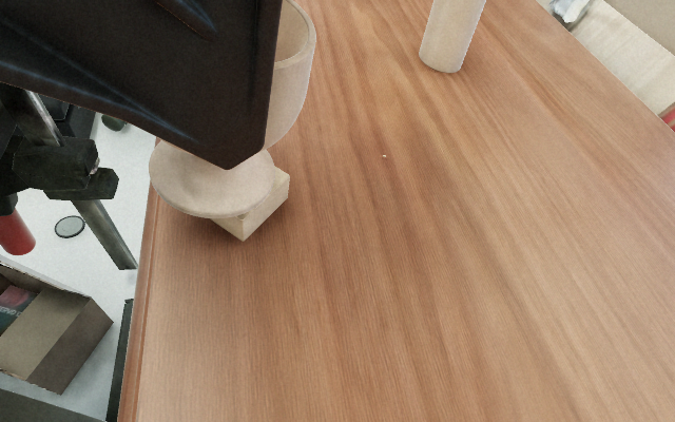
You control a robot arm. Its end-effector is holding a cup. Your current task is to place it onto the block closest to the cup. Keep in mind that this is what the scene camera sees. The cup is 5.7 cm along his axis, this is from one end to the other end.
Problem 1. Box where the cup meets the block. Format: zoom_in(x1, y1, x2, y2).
zoom_in(40, 10, 360, 330)
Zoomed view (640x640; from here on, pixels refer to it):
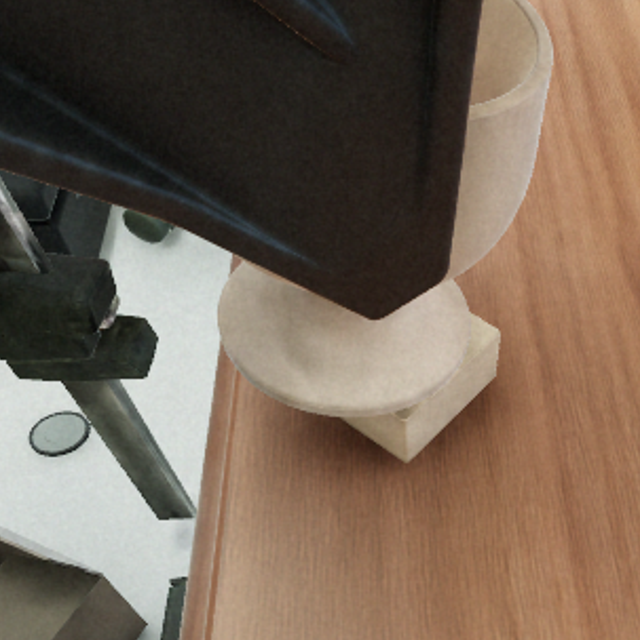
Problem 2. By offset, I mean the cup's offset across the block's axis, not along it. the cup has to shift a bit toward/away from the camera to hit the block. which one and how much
away, 3.3 mm
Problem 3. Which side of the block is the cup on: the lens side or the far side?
the lens side
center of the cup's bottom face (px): (350, 325)
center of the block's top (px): (396, 334)
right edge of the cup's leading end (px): (467, 326)
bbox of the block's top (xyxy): [279, 259, 503, 422]
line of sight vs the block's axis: 41°
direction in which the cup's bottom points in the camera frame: [-0.28, 0.58, 0.76]
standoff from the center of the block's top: 6.7 mm
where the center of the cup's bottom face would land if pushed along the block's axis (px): (353, 349)
